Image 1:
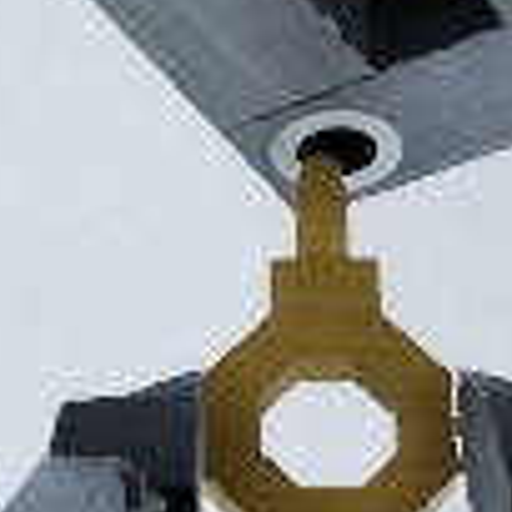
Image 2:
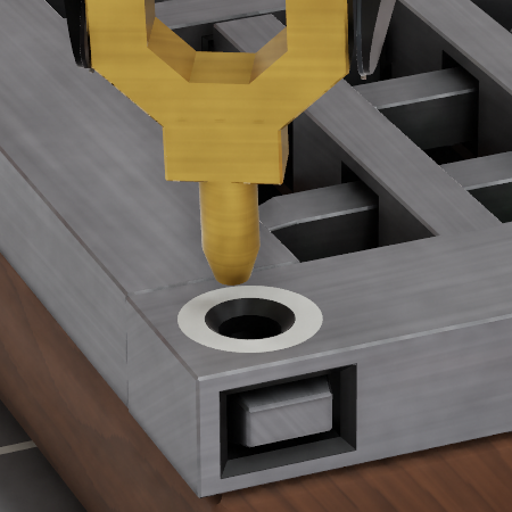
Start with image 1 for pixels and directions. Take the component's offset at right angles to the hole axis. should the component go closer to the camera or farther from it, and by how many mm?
farther from the camera, 2.8 mm
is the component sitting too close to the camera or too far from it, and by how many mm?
too close to the camera, 2.8 mm
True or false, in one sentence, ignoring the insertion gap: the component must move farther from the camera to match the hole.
True, it must move farther from the camera.
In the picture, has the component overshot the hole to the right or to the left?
It has overshot to the left.
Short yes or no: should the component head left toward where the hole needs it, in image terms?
No
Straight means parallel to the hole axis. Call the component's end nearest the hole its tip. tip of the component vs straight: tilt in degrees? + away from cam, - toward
-8°
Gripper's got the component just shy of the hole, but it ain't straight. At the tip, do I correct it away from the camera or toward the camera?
Away
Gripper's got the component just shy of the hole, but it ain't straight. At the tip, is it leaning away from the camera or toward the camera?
Toward
